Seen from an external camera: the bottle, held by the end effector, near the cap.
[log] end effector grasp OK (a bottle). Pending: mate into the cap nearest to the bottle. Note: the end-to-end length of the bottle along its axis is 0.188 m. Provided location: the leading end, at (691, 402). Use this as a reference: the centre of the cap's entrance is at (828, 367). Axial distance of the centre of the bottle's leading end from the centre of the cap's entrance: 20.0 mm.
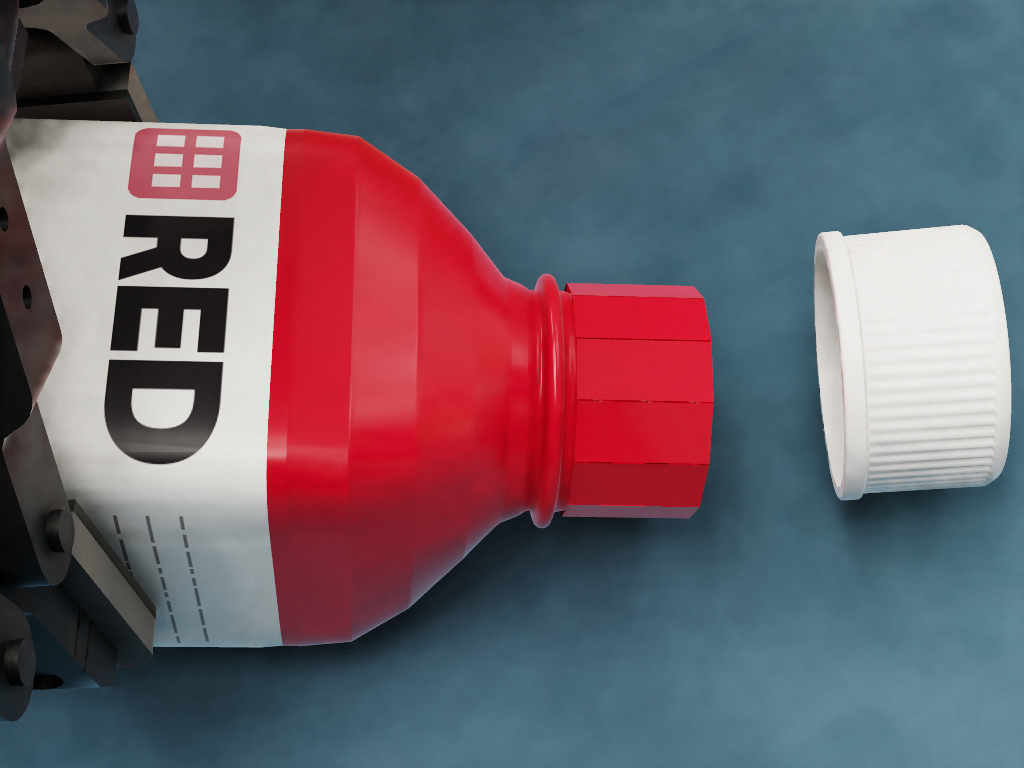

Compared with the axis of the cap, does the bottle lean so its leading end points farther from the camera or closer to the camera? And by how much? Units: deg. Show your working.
If it were straight, the bottle would be seen about 89° from end-on
It's seen about 80° from end-on
Its back end leans 89 - 80 = 9° closer to the camera, so its leading end points farther from the camera
Answer: Farther, 9°

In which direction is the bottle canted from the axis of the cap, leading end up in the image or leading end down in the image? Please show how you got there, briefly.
Leading end at (691, 402)
50 mm back along its center line: (343, 395)
If it were straight, that would be at (350, 428)
The difference has a component of 33.3 px up in the image
At about 6.92 px/mm, that's 33.3 / 6.92 = 4.8 mm
Its back end leans asin(4.8 / 50) = 6° that way, so its leading end points down in the image
Answer: Down
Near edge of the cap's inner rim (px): (840, 365)
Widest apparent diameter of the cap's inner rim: 240 px
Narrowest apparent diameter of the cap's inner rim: 23 px
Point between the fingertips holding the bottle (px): (105, 425)
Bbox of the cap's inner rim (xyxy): [814, 247, 844, 487]
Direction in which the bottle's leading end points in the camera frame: [1.00, 0.02, 0.07]
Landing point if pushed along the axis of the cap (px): (831, 391)
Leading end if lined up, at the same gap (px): (689, 378)
